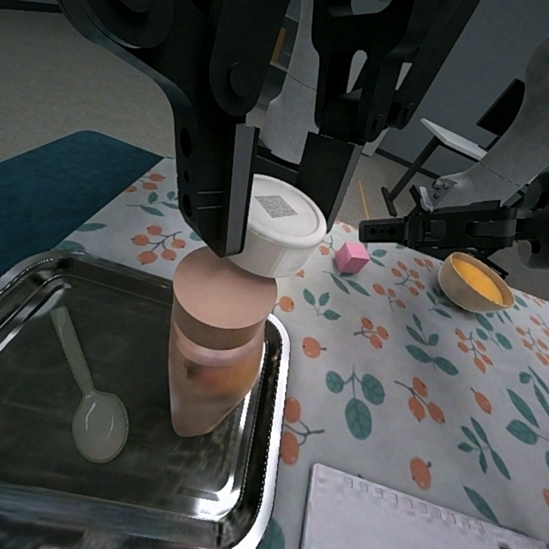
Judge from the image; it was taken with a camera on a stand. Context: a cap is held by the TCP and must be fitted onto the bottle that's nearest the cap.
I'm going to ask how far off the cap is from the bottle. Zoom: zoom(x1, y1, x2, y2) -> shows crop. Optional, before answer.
zoom(160, 150, 380, 370)
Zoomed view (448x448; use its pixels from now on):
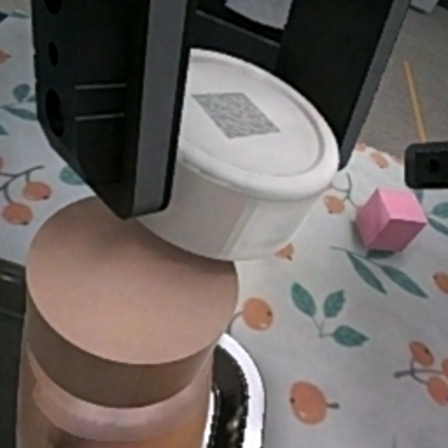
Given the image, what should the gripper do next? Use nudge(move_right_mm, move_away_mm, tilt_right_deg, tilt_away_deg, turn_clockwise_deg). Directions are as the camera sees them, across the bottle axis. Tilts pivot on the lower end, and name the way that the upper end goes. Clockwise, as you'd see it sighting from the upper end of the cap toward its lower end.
nudge(-7.2, -23.9, -3, -1, 0)
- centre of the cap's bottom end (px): (209, 182)
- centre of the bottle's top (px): (140, 267)
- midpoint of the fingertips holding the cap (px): (226, 147)
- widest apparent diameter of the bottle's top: 216 px
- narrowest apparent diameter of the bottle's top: 169 px
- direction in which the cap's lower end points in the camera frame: [-0.37, 0.62, 0.70]
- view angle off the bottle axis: 38°
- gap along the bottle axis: 3.6 mm
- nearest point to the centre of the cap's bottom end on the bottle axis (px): (143, 254)
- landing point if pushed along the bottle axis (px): (204, 195)
